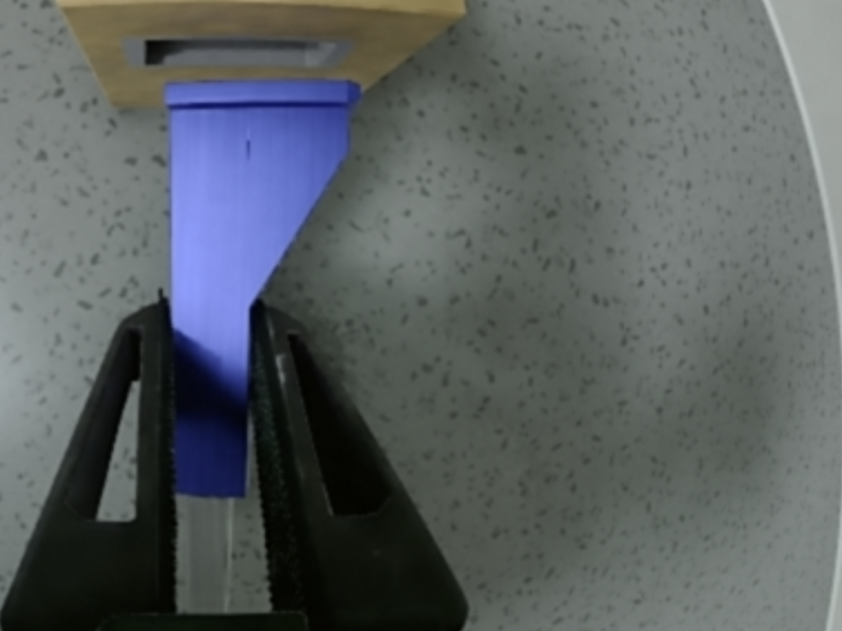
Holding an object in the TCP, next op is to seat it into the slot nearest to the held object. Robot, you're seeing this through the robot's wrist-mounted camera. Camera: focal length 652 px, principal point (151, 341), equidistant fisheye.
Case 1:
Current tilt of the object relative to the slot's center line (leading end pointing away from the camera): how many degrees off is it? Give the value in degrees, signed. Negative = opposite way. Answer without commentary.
0
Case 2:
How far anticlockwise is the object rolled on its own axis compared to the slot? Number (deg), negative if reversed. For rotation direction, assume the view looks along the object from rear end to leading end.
11
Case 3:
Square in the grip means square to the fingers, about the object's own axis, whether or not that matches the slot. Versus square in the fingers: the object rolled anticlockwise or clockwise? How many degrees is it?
11° anticlockwise
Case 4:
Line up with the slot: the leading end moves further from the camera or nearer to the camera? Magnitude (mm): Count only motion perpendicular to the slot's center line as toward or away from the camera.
1 mm further
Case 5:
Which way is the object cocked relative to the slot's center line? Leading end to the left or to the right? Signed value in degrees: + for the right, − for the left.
0
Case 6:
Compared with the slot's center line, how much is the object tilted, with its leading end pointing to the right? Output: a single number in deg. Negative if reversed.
0
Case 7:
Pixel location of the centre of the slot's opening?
(236, 52)
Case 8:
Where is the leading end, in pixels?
(264, 89)
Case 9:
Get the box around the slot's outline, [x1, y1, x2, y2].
[140, 40, 339, 66]
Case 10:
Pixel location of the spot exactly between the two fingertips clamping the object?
(209, 333)
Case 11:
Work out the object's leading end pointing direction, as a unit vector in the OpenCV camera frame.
[-0.01, -0.99, -0.16]
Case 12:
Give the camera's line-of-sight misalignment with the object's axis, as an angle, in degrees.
77
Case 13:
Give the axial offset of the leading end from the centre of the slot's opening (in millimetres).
7
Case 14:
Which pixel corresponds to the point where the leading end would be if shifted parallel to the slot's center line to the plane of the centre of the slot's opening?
(262, 50)
